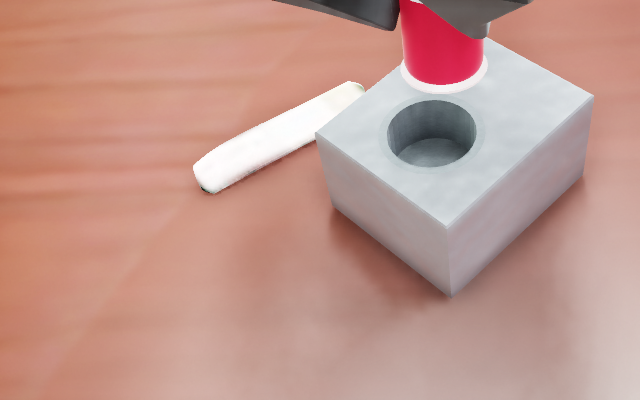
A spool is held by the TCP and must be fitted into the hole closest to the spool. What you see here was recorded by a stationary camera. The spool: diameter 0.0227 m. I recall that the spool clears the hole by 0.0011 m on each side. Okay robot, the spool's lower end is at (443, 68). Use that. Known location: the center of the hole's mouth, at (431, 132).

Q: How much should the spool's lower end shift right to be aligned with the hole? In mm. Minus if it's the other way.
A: -4.5

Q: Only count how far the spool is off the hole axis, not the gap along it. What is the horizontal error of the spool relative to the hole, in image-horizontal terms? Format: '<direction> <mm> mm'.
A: right 4.5 mm

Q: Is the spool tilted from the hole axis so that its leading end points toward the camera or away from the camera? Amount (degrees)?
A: Toward, 8.8 degrees

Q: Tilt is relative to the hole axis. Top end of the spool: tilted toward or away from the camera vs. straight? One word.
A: away

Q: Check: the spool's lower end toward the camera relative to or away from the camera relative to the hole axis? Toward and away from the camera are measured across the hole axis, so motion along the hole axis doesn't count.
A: Away

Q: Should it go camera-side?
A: Yes.

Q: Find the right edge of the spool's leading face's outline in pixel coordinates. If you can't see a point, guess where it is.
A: (487, 65)

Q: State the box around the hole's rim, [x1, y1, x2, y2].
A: [386, 99, 476, 167]

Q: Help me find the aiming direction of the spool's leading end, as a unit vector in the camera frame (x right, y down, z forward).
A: [0.13, 0.72, 0.69]

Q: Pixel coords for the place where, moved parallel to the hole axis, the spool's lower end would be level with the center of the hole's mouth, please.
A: (446, 115)

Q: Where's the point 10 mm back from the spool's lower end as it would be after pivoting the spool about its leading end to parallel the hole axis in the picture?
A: (442, 40)
